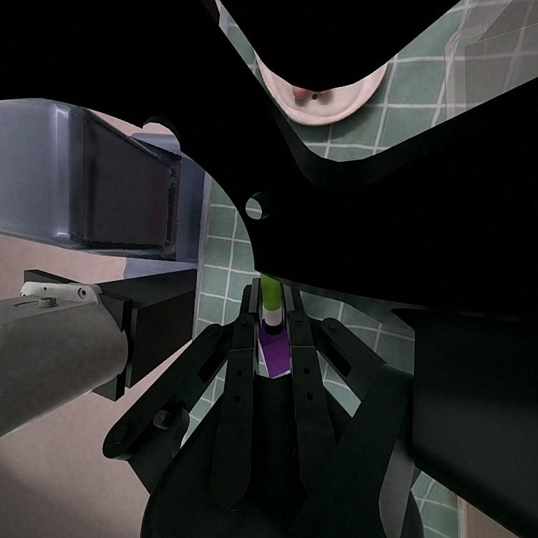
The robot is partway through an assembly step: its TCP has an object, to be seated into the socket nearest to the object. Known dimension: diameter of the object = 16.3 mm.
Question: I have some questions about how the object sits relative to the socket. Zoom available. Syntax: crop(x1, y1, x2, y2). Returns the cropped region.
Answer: crop(210, 250, 310, 350)
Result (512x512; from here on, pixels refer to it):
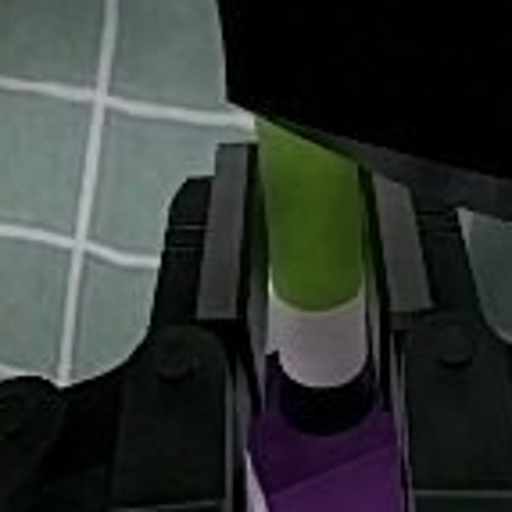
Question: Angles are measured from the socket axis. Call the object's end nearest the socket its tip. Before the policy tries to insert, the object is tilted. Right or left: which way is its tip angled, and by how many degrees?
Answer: Left, 5 degrees
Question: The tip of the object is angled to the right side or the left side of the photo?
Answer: It is angled to the left side.
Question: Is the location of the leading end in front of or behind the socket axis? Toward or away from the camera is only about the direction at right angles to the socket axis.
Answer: behind
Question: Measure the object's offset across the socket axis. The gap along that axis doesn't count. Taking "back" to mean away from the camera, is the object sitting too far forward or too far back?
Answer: too far back
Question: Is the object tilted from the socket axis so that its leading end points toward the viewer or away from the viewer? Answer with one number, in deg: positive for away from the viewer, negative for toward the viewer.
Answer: 1
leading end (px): [323, 356]
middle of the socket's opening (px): [326, 394]
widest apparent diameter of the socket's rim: 100 px
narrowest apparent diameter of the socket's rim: 77 px
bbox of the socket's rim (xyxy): [277, 356, 376, 435]
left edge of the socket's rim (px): [277, 404]
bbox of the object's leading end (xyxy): [280, 325, 367, 390]
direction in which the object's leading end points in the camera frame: [0.07, 0.88, 0.47]
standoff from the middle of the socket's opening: 3 mm
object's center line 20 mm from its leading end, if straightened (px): [307, 273]
